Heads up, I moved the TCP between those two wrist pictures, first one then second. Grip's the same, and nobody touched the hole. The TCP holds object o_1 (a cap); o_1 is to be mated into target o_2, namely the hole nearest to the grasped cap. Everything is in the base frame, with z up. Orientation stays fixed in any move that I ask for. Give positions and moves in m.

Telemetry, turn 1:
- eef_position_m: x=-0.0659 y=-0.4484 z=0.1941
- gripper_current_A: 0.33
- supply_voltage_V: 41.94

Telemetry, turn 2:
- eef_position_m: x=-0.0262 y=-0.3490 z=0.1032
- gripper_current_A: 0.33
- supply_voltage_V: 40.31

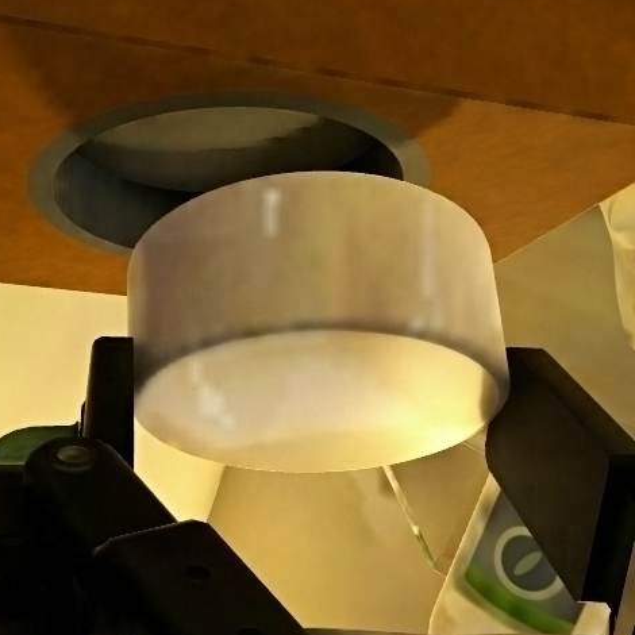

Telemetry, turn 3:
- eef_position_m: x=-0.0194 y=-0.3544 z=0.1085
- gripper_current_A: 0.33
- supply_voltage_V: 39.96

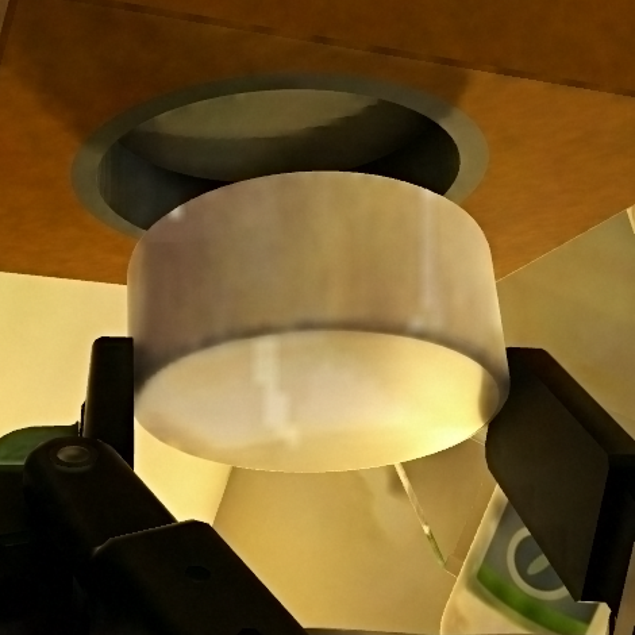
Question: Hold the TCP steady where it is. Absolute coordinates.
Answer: x=-0.0194 y=-0.3544 z=0.1085
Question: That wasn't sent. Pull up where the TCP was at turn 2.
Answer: x=-0.0262 y=-0.3490 z=0.1032
